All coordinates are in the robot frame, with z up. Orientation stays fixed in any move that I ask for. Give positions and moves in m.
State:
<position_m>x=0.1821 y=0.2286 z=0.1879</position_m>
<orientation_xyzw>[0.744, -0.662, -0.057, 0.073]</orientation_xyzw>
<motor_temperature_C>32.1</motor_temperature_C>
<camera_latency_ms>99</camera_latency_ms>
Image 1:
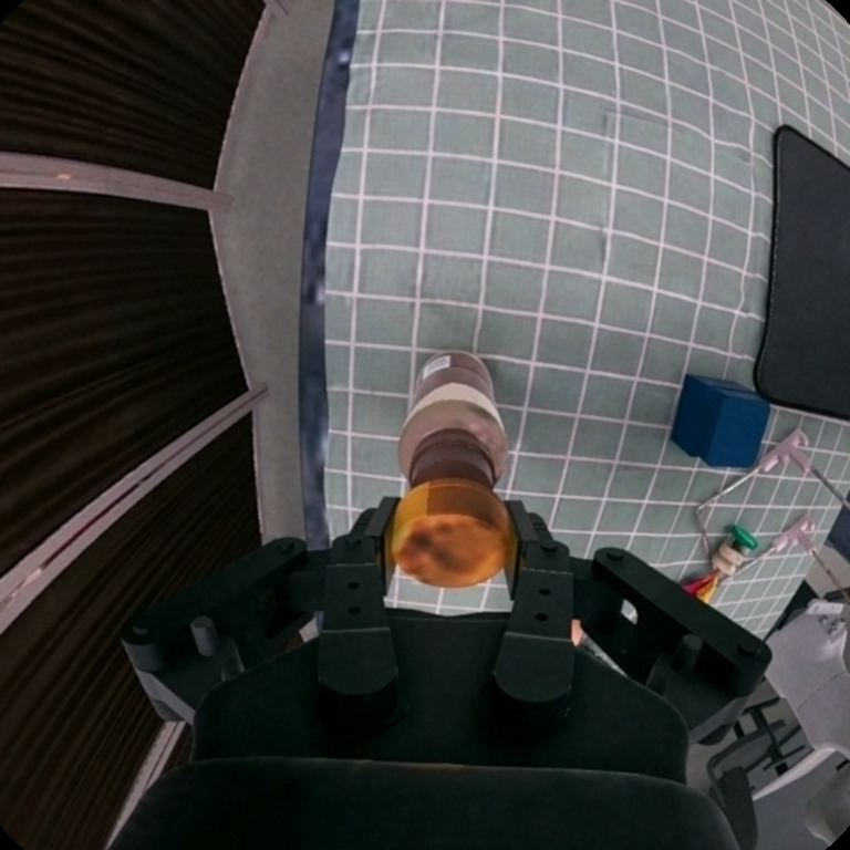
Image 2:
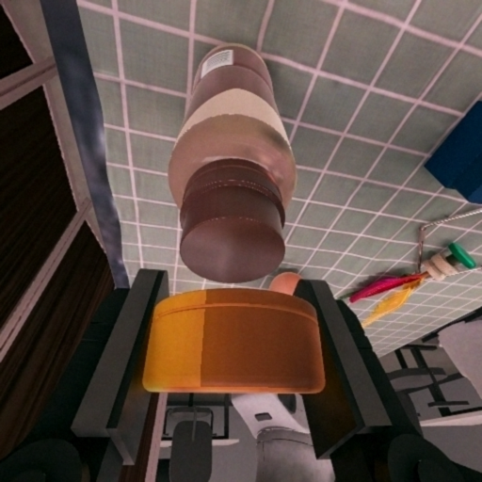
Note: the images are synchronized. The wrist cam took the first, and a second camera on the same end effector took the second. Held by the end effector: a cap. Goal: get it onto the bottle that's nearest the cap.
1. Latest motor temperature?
32.1 C

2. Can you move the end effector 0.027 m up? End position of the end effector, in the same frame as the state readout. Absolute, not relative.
x=0.1821 y=0.2286 z=0.2149

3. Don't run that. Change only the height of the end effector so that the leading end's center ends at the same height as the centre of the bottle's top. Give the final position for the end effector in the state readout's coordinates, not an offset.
x=0.1821 y=0.2286 z=0.1654
